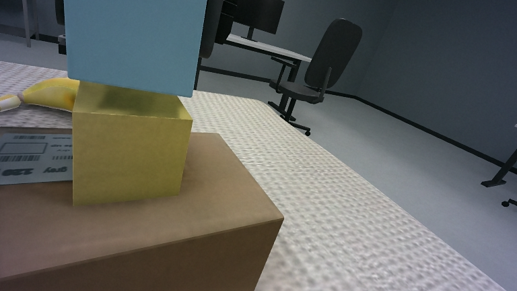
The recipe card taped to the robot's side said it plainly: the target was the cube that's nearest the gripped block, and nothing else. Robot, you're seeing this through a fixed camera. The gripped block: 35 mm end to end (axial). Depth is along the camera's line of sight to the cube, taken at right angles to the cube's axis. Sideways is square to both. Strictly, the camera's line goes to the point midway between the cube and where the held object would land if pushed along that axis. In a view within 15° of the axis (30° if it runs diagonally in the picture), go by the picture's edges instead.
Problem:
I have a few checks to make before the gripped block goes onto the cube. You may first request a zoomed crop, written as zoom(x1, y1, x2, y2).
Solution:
zoom(10, 0, 240, 230)
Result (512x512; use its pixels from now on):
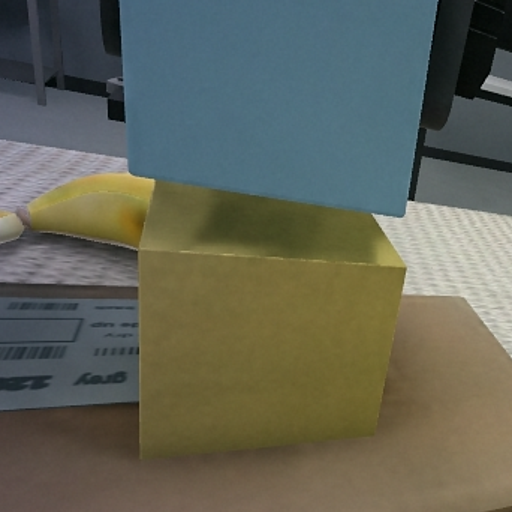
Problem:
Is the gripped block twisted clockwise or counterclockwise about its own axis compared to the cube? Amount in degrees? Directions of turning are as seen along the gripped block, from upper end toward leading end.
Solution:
10° clockwise
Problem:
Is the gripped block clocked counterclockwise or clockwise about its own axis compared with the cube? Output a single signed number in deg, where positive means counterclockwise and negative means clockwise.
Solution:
-10
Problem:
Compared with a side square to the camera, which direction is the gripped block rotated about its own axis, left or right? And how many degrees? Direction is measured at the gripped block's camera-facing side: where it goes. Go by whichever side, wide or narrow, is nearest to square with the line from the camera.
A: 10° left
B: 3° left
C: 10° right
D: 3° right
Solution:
B
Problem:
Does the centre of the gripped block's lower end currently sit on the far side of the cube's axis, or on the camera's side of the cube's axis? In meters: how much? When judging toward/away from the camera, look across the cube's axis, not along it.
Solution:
0.0019 m to the camera's side
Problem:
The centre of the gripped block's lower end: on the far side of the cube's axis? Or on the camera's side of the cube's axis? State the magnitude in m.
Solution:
0.0019 m to the camera's side
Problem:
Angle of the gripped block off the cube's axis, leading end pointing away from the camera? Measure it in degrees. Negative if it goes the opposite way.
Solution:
-1
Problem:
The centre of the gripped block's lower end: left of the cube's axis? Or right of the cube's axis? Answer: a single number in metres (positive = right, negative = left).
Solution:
0.0012
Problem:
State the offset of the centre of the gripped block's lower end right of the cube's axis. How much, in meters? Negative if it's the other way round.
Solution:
0.0012
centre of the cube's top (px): (276, 216)
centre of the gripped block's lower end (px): (288, 171)
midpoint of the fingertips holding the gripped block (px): (293, 44)
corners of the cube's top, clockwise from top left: (154, 169), (362, 197), (409, 267), (136, 248)
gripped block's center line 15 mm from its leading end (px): (294, 71)
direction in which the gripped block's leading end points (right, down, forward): [-0.25, 0.88, 0.40]
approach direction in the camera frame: [-0.27, 0.87, 0.41]
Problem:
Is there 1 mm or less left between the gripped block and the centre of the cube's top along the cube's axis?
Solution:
no
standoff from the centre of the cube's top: 0.0085 m
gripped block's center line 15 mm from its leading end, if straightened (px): (296, 71)
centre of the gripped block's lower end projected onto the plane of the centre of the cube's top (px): (284, 221)
